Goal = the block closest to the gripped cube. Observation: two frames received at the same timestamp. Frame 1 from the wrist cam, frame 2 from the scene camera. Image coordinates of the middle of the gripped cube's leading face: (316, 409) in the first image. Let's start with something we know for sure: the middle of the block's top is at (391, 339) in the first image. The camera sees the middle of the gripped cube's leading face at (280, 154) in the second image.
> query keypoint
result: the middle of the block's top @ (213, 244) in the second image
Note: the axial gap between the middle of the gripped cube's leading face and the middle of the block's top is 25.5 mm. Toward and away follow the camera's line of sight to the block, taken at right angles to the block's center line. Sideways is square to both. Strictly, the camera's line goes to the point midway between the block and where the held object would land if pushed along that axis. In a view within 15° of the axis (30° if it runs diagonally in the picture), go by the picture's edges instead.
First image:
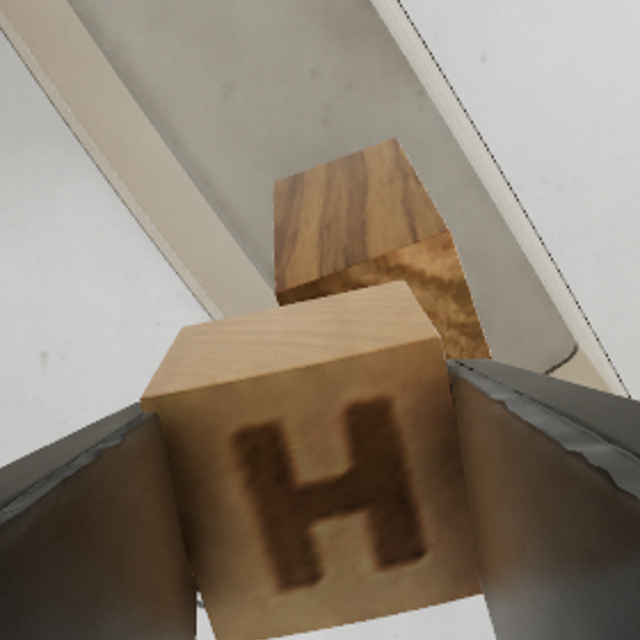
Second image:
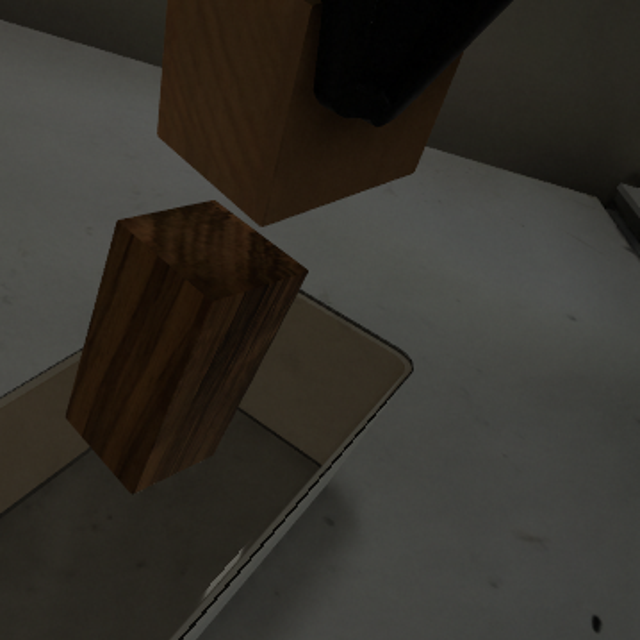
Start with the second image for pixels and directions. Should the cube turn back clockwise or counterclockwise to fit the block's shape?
counterclockwise

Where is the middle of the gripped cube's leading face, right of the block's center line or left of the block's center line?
right

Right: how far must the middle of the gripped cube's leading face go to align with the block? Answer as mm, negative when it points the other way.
-5.0

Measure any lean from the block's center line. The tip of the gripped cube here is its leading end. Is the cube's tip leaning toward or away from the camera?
It's leaning away from the camera.

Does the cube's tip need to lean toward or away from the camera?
It needs to lean toward the camera.

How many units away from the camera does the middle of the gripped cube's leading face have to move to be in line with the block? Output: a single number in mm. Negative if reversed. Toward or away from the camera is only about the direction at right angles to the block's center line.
12.9

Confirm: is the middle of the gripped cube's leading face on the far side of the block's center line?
no

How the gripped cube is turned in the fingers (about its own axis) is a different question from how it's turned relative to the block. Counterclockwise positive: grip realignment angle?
-5.7°

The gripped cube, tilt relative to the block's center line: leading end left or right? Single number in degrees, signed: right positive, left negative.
9.7

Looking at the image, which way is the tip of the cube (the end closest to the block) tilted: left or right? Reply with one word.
right
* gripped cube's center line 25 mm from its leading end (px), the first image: (321, 488)
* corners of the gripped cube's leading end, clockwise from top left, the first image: (180, 326), (404, 278), (447, 483), (235, 527)
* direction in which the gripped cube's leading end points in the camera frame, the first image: [-0.08, -0.05, 1.00]
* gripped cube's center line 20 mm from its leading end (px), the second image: (311, 21)
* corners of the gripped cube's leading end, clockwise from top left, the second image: (155, 136), (296, 94), (415, 174), (260, 229)
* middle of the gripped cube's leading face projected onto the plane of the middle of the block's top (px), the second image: (225, 284)
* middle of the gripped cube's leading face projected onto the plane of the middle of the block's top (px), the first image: (307, 322)
